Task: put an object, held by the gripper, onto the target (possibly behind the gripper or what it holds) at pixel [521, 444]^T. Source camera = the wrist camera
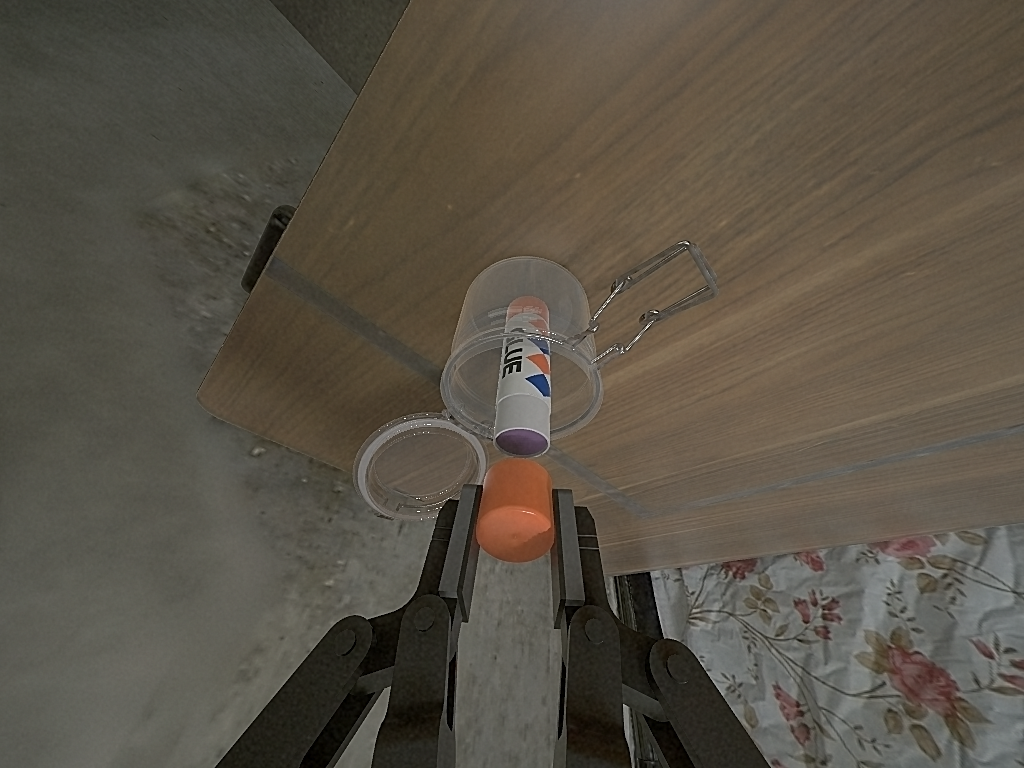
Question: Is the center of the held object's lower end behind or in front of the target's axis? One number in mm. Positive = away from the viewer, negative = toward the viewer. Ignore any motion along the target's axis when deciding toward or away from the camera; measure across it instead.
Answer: +0.1

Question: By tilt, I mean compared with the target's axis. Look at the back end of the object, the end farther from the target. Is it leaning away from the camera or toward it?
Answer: Toward it
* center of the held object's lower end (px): [517, 485]
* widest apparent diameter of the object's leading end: 68 px
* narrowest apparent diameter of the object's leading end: 52 px
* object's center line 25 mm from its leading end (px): [514, 538]
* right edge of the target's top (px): [550, 446]
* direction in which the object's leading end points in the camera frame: [0.06, -0.43, 0.90]
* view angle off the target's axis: 58°
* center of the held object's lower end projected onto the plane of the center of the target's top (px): [520, 444]
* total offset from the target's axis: 0.6 mm
